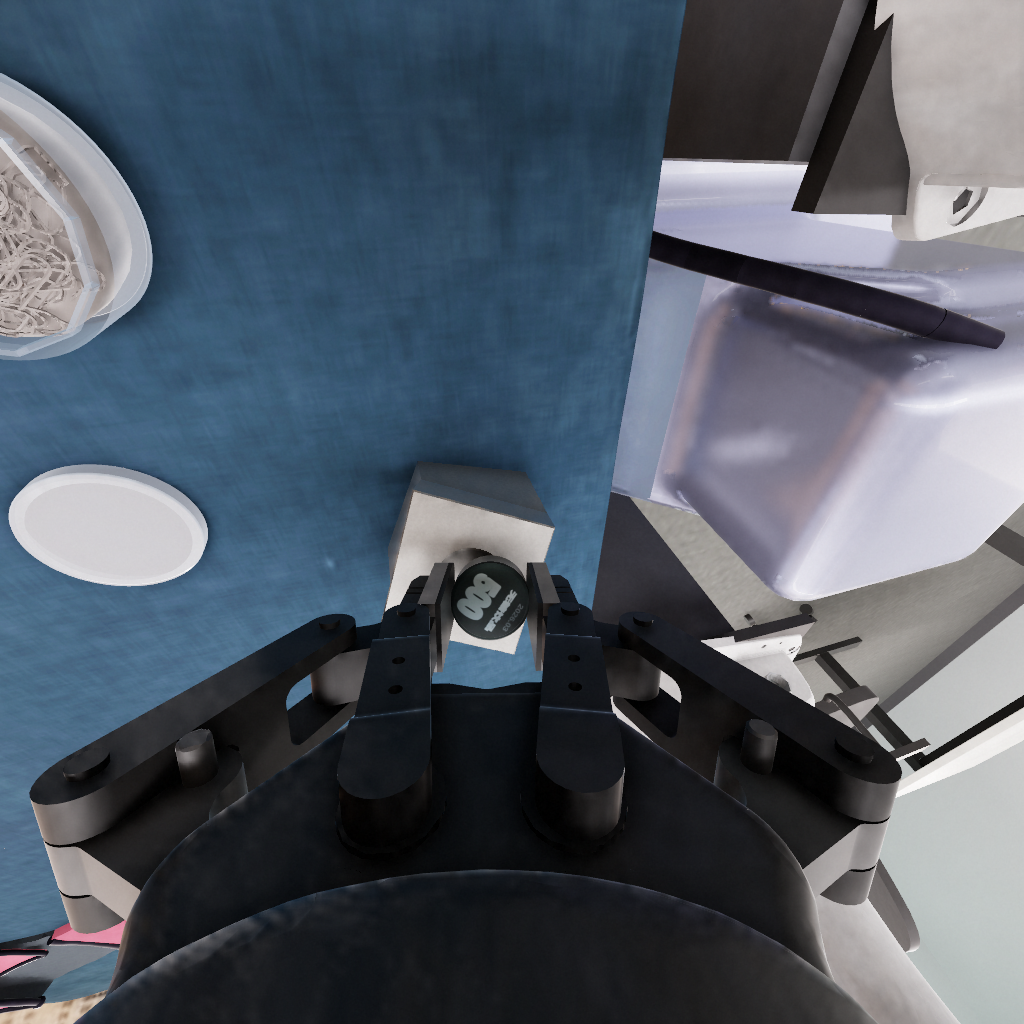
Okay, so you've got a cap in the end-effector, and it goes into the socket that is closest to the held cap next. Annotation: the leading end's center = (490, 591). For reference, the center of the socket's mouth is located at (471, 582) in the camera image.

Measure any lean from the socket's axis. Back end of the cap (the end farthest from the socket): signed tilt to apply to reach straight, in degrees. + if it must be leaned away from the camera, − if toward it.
11°

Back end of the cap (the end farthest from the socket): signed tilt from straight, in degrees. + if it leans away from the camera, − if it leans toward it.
-11°

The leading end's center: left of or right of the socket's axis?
Right

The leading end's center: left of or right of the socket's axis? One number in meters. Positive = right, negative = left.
0.008

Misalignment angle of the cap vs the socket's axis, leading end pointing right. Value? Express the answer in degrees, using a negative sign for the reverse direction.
2

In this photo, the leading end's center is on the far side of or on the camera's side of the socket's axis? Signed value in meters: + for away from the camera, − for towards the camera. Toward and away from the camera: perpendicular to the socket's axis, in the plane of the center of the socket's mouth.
0.000

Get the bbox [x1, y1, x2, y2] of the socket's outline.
[434, 548, 506, 614]

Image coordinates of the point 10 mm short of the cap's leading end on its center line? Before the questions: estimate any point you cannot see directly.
(490, 597)

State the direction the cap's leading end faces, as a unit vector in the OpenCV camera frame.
[-0.04, -0.05, 1.00]

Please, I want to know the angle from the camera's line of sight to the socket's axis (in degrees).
24

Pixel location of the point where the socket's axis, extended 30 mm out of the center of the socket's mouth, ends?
(468, 618)

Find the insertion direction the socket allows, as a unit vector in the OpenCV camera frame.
[-0.06, -0.24, 0.97]

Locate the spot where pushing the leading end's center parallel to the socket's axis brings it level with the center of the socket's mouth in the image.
(490, 581)

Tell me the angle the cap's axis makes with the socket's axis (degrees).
11
